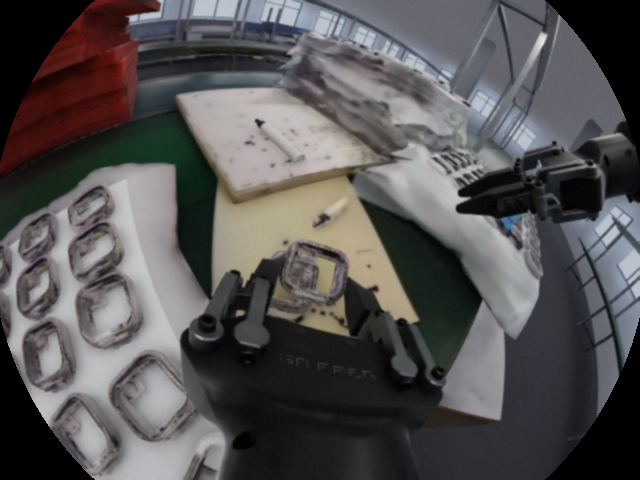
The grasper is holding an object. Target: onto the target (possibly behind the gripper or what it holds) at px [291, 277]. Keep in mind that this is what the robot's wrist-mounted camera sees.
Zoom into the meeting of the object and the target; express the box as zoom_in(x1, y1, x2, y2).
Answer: zoom_in(230, 180, 400, 350)
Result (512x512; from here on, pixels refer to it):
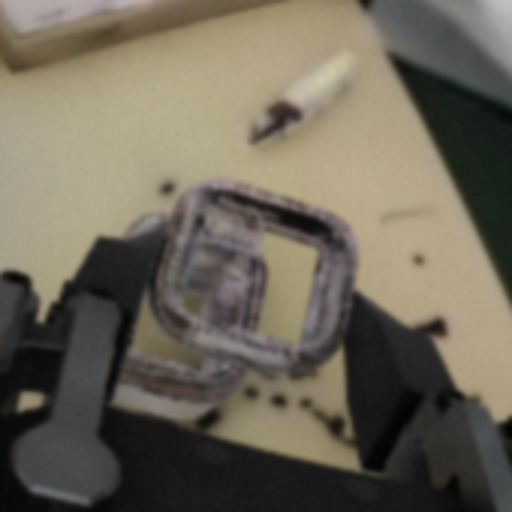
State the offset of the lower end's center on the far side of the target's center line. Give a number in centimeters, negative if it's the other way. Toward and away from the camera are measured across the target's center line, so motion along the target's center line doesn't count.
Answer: +0.60
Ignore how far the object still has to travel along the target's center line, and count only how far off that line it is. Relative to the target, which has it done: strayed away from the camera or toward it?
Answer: away
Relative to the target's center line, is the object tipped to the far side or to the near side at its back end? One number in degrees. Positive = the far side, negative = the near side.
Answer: -11
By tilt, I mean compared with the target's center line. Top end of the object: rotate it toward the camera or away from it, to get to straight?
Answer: Away
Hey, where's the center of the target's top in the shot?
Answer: (186, 293)
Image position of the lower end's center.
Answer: (252, 281)
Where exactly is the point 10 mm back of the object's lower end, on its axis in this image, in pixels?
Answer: (261, 267)
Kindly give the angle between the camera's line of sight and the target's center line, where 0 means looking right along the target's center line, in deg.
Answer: 31 degrees
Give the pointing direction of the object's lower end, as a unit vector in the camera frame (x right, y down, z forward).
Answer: [-0.25, 0.47, 0.85]
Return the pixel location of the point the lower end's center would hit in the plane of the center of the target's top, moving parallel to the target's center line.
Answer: (242, 299)
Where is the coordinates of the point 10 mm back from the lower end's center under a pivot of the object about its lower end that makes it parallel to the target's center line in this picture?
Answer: (263, 261)
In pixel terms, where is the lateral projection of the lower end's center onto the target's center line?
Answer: (193, 275)
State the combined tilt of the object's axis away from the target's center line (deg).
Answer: 11 degrees
